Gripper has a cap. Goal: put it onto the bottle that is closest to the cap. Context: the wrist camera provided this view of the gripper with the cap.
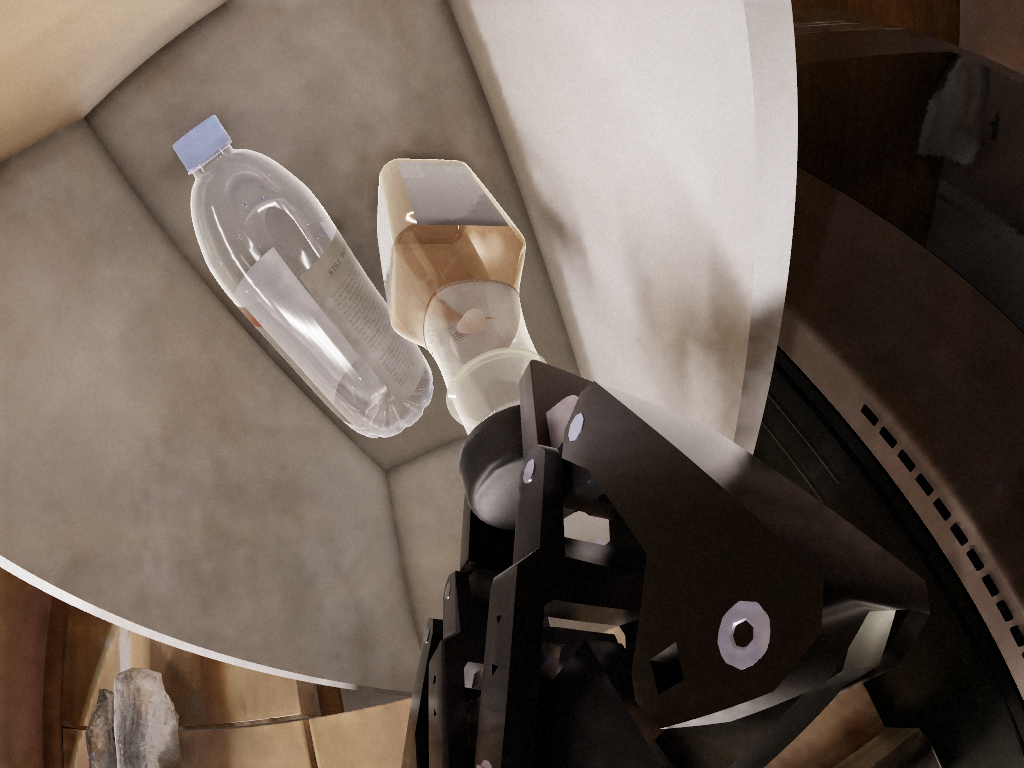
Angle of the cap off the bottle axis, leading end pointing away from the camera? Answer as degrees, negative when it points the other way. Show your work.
If it were straight, the cap would be seen about 55° from end-on
It's seen about 49° from end-on
Its rear end leans 55 - 49 = 6° nearer to the camera, so its leading end points further from the camera
Answer: 6

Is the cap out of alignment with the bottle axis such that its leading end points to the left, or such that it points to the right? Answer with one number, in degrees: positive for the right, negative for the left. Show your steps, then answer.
Leading end at [524, 451]
10 mm back along its center line: [532, 477]
If it were straight, that would be at [535, 478]
The difference has a component of 2.4 px to the left
At about 3.51 px/mm, that's 2.4 / 3.51 = 0.7 mm
Its rear end leans asin(0.7 / 10) = 4° that way, so its leading end points to the right
Answer: 4

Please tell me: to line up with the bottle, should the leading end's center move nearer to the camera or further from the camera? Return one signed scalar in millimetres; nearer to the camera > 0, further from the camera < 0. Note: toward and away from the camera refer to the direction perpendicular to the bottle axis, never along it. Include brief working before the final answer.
Leading end at [524, 451], bottle at [517, 432]
Gap along the axis ≈ 14.1 mm
Pushed straight on, it lands at [511, 418]
Its miss has a component of 15.6 px nearer to the camera
Scale that way ≈ 1.91 px/mm
Offset = 15.6 / 1.91 = 8.2 mm
Answer: -8.2

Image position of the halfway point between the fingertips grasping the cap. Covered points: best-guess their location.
[526, 433]

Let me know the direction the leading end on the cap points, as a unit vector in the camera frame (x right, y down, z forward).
[-0.20, -0.62, 0.76]

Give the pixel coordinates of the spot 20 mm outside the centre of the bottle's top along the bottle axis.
[537, 480]

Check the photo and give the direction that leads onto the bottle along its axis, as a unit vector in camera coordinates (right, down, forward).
[-0.29, -0.67, 0.68]

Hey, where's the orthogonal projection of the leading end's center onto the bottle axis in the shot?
[530, 465]
